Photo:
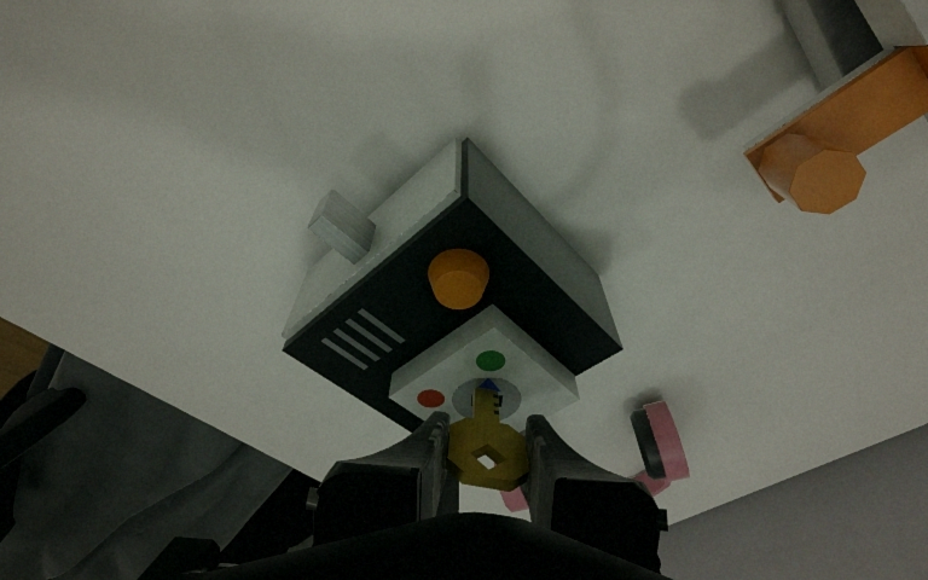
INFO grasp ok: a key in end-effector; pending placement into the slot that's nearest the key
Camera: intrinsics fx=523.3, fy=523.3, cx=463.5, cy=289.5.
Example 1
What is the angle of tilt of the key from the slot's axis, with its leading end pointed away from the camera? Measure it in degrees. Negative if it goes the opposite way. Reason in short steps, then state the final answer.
Leading end at (485, 390)
50 mm back along its center line: (487, 474)
If it were straight, that would be at (489, 501)
The difference has a component of 22.2 px toward the camera
At about 1.65 px/mm, that's 22.2 / 1.65 = 13.5 mm
Its rear end leans asin(13.5 / 50) = 16° that way, so its leading end points away from the camera
Final answer: 16
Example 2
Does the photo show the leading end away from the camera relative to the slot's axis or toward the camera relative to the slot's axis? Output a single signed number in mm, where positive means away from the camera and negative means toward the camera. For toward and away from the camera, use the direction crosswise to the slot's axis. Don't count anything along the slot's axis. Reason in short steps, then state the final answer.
Leading end at (485, 390), slot at (486, 400)
Gap along the axis ≈ 1.1 mm
Pushed straight in, it lands at (485, 388)
Its miss has a component of 12.7 px toward the camera
Scale that way ≈ 1.56 px/mm
Offset = 12.7 / 1.56 = 8.1 mm
Final answer: -8.1
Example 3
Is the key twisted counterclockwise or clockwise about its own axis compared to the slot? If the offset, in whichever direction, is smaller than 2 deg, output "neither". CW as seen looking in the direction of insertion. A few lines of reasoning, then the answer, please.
Across its leading end, its midline runs from (474, 388) to (495, 392)
Matched to the slot, that would run from (474, 389) to (496, 390)
So it's rolled about 9° clockwise
Final answer: clockwise
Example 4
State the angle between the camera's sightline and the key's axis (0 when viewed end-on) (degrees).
33 deg
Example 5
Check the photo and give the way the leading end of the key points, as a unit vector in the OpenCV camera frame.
[0.02, -0.38, 0.92]
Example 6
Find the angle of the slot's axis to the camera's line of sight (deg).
50 deg
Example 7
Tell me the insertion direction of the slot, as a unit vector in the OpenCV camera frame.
[0.00, -0.61, 0.79]
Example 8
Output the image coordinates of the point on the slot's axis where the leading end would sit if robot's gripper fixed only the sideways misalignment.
(486, 402)
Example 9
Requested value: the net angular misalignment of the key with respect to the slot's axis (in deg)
16 deg
